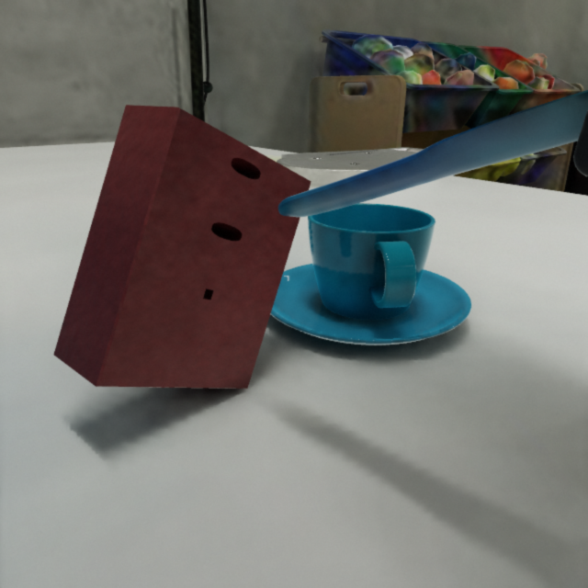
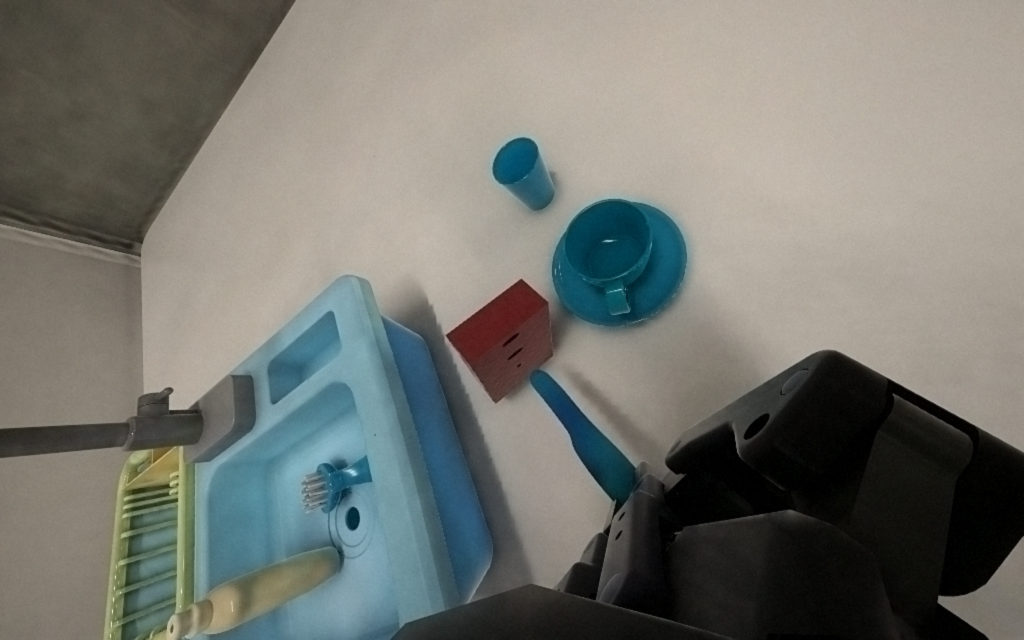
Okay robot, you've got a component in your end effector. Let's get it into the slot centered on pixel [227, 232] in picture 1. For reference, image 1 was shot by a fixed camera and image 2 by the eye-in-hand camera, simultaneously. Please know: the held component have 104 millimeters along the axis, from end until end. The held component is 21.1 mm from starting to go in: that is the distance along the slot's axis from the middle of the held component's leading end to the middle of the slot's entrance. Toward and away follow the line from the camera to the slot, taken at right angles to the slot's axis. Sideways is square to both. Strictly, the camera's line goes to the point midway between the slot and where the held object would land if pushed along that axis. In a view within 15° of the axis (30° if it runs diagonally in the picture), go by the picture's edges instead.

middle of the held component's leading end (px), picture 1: (282, 212)
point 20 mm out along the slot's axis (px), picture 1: (273, 244)
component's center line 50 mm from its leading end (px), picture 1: (448, 161)
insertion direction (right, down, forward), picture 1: [-0.74, -0.26, 0.63]
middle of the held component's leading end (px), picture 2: (533, 372)
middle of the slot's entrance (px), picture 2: (515, 353)
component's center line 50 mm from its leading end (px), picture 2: (585, 433)
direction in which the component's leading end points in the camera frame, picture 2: [-0.45, -0.47, 0.76]
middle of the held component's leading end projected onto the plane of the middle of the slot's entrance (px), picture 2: (511, 348)
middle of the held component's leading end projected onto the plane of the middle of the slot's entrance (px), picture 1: (233, 201)
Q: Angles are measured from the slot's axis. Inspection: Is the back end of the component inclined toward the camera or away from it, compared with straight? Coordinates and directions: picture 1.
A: The back end is inclined 4° toward the camera.
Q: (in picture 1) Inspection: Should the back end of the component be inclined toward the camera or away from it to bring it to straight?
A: The back end should be inclined 4° away from the camera.
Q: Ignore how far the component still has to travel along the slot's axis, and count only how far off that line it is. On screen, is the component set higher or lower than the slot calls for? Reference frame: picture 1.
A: higher
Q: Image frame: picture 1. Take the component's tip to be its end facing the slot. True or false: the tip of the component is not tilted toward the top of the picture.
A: True
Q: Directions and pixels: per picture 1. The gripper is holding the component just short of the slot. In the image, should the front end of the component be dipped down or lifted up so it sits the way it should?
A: up
